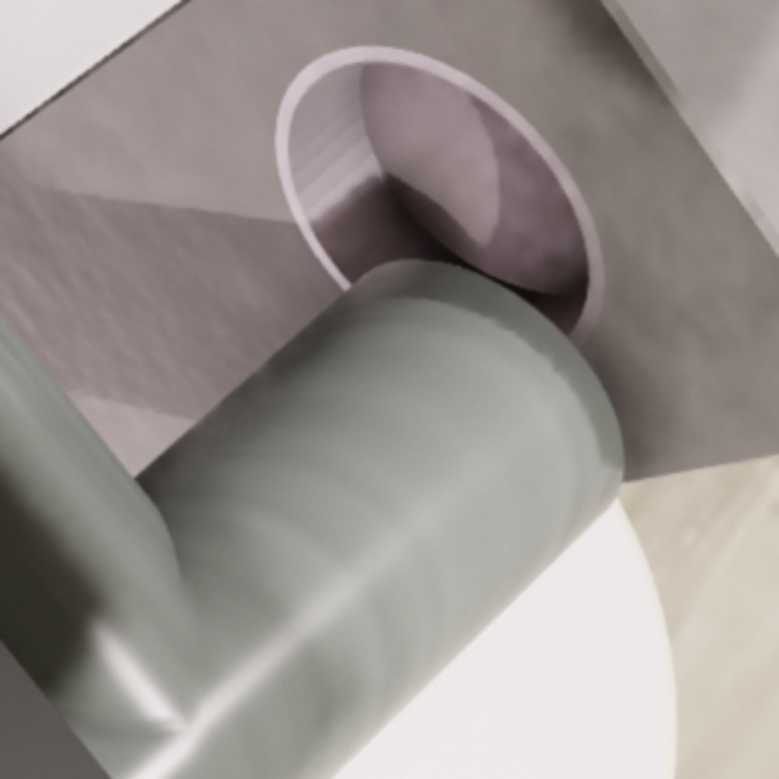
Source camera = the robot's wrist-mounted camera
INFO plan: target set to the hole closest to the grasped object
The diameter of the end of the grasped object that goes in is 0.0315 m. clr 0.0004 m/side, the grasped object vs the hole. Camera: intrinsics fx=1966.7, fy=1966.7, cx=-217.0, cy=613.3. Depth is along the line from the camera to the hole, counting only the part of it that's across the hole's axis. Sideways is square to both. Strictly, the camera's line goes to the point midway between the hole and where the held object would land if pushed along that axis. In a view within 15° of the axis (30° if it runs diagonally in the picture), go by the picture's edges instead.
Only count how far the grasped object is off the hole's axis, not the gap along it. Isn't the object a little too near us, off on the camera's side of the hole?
No
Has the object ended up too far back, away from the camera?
Yes
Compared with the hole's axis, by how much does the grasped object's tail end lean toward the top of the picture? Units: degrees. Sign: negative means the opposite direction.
+1
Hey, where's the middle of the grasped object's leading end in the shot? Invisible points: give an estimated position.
(479, 394)
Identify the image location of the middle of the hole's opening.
(430, 217)
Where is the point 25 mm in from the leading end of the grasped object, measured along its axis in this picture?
(305, 557)
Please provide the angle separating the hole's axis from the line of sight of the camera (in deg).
54
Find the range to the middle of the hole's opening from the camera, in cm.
19.2 cm
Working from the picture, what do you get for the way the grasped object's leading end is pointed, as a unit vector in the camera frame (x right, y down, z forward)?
[0.73, -0.63, 0.26]
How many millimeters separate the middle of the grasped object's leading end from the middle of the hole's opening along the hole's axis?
2.3 mm
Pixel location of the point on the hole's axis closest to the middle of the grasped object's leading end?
(414, 231)
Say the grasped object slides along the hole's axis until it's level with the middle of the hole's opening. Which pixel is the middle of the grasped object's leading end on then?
(494, 380)
